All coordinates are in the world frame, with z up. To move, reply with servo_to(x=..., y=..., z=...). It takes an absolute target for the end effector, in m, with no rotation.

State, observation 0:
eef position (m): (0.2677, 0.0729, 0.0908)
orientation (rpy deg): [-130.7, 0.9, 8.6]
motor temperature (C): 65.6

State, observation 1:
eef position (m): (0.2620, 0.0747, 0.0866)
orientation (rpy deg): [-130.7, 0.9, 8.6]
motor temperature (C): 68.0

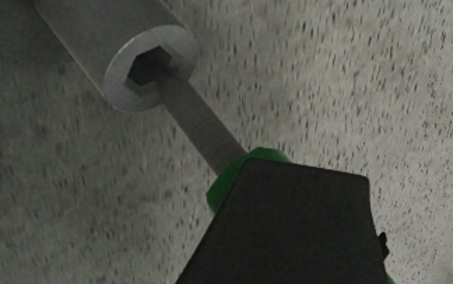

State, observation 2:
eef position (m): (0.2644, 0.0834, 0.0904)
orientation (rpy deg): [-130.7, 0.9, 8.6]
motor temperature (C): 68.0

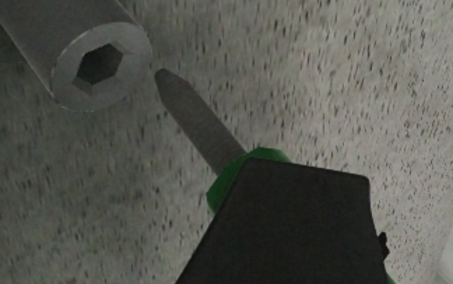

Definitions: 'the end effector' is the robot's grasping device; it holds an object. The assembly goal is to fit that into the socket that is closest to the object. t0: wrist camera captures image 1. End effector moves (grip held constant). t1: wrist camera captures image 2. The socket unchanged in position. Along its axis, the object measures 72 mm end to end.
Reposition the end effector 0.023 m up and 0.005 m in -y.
servo_to(x=0.2644, y=0.0784, z=0.1134)
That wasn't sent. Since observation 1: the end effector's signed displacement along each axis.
(0.0024, 0.0087, 0.0038)
